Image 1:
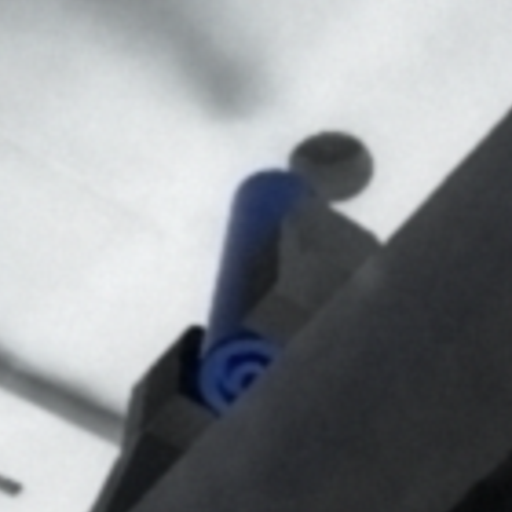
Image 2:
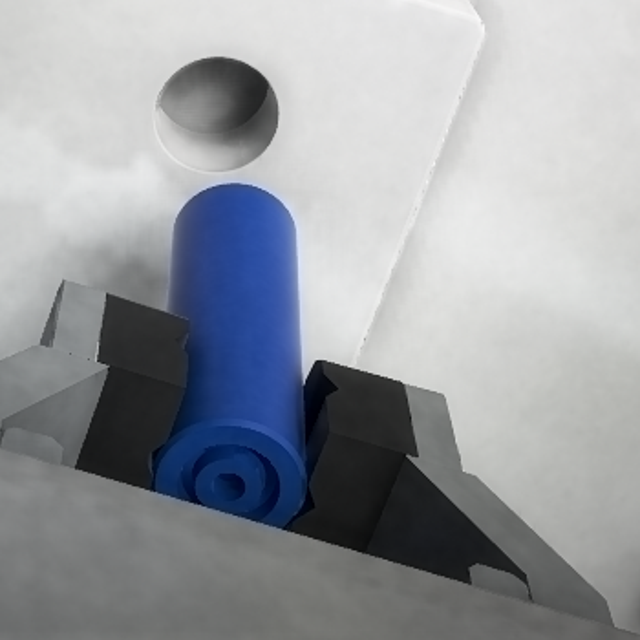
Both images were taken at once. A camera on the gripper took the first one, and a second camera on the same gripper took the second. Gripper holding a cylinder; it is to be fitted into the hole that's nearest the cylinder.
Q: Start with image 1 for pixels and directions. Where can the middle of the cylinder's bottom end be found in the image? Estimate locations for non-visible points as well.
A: (275,206)
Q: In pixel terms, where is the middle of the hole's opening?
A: (330,168)
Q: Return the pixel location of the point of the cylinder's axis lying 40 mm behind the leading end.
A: (257,342)
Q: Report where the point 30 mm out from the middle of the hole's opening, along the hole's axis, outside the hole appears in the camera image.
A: (334,266)
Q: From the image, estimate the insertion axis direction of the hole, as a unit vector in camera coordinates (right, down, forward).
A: [-0.03, -0.51, 0.86]
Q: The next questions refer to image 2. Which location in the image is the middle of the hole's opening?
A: (216,116)
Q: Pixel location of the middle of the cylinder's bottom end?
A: (234,236)
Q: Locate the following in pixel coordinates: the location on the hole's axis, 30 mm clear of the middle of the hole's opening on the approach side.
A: (230,212)
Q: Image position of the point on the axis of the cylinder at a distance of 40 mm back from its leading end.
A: (229,430)
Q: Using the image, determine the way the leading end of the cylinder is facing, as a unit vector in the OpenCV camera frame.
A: [0.03, -0.36, 0.93]
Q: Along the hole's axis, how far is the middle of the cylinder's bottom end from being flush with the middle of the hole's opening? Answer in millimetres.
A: 15 mm
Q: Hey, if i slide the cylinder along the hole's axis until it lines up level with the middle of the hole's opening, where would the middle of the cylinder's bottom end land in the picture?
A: (227,186)
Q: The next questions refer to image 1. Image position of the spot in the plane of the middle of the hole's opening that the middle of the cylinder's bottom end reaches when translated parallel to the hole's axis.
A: (277,159)
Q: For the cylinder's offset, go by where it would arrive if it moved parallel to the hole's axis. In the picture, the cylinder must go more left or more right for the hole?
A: More right
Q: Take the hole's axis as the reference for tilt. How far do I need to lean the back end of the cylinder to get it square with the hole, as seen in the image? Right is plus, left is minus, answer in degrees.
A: 3°
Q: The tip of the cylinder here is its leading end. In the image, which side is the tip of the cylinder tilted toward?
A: Right
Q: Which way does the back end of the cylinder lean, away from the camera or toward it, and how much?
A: Toward the camera, 6 degrees.
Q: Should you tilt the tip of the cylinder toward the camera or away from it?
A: toward
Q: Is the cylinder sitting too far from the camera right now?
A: No
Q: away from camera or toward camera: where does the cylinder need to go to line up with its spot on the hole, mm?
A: away from camera, 2 mm
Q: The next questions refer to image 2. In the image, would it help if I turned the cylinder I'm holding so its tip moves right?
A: No
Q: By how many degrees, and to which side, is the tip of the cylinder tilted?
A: 5° to the right
